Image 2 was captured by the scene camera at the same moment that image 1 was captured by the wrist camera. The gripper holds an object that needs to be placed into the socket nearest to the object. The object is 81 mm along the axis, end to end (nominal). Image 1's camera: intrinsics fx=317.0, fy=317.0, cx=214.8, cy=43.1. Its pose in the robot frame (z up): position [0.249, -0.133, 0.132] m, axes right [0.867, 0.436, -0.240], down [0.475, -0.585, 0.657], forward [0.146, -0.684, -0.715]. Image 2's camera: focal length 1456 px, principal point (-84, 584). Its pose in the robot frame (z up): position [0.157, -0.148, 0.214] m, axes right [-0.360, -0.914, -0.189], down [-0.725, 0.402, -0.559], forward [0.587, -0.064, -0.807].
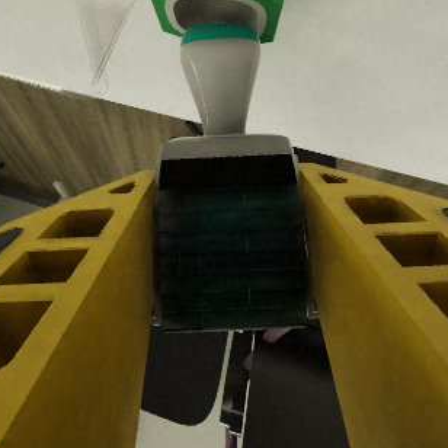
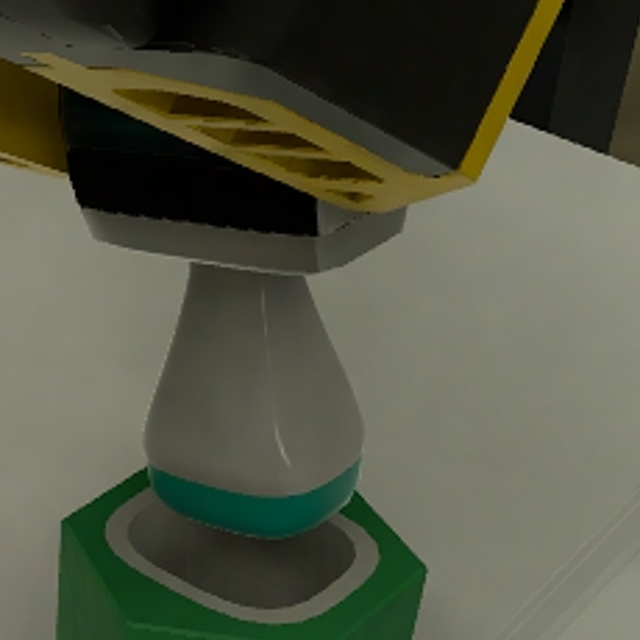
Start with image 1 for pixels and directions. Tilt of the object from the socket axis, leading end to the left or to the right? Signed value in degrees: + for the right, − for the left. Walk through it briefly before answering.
Leading end at (219, 32)
50 mm back along its center line: (227, 187)
If it were straight, that would be at (196, 185)
The difference has a component of 30.7 px to the right
At about 3.56 px/mm, that's 30.7 / 3.56 = 8.6 mm
Its back end leans asin(8.6 / 50) = 10° that way, so its leading end points to the left
Answer: -10
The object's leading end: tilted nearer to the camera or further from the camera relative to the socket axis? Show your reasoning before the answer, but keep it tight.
If it were straight, the object would be seen about 61° from end-on
It's seen about 60° from end-on
Its back end leans 61 - 60 = 1° nearer to the camera, so its leading end points further from the camera
Answer: Further
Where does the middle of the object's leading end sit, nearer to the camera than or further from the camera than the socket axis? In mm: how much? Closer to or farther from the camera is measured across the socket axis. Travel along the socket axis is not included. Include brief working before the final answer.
Image 1: leading end at (219, 32), socket at (215, 19)
Image 2: leading end at (254, 507), socket at (239, 540)
Let g be the gap along the axis, d the offset away from image 1's camera, and s the offset to the right in image 1
s ≈ 2.1 mm
In image 1 it looks 4.5 mm out along the axis: 0.85 g + 0.52 d - 0.01 s = 4.5
In image 2 it looks 1.3 mm across the axis (right is positive): 0.61 d - 0.79 s = 1.3
Solving: g = 2.4 mm, d = 4.9 mm
Answer: Further, 4.9 mm
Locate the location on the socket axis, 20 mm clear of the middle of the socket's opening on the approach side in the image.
(206, 72)
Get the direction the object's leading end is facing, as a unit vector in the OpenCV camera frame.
[-0.04, -0.88, 0.48]
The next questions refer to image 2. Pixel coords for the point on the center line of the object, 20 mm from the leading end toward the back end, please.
(248, 372)
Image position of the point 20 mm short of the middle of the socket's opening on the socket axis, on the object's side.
(256, 412)
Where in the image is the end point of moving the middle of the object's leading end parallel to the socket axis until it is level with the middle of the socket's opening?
(252, 520)
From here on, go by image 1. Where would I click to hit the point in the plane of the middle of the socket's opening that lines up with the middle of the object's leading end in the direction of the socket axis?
(220, 27)
